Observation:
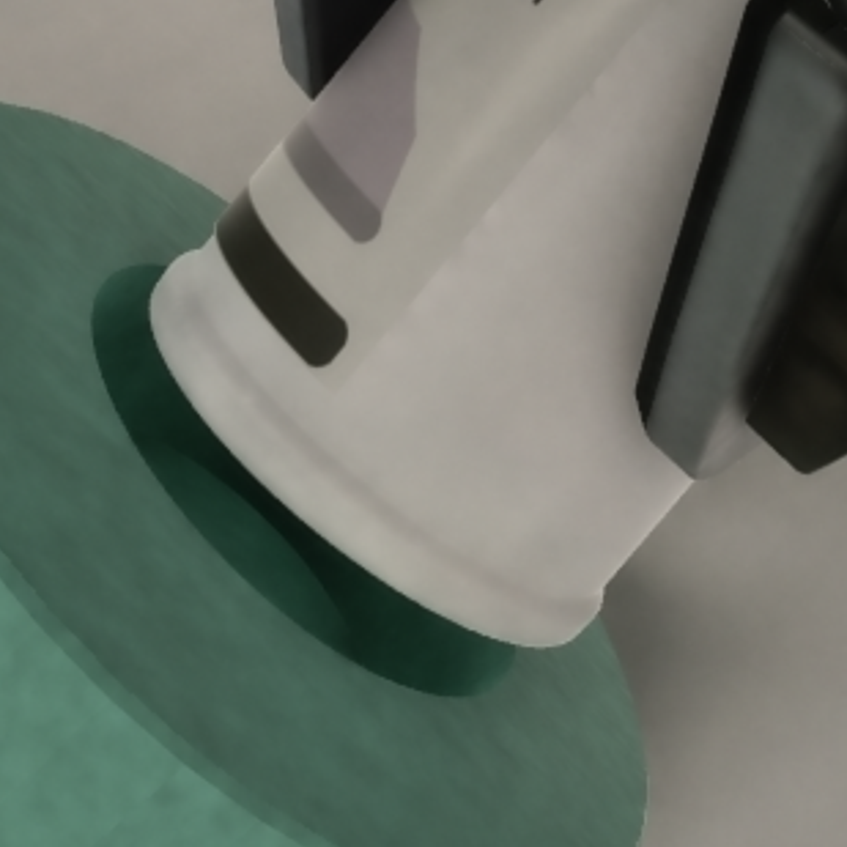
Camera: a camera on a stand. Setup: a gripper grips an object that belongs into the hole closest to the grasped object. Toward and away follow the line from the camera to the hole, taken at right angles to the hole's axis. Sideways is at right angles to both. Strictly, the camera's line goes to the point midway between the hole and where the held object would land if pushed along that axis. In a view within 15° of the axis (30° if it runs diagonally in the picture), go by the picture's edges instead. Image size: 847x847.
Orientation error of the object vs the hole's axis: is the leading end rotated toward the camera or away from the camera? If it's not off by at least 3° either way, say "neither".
toward
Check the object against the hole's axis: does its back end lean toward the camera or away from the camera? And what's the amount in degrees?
away, 4.7°
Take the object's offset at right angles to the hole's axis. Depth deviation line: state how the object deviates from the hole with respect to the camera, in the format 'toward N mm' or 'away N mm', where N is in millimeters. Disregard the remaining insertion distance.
away 2.4 mm
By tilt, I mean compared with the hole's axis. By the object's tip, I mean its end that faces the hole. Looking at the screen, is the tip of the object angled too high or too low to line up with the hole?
Too low
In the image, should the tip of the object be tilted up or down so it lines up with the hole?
up
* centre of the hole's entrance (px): (326, 471)
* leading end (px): (371, 464)
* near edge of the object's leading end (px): (301, 531)
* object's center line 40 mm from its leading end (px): (714, 62)
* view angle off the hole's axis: 66.8°
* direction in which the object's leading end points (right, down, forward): [-0.64, 0.69, 0.34]
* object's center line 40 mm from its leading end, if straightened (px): (755, 101)
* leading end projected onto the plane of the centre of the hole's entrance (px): (352, 482)
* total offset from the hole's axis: 3.2 mm
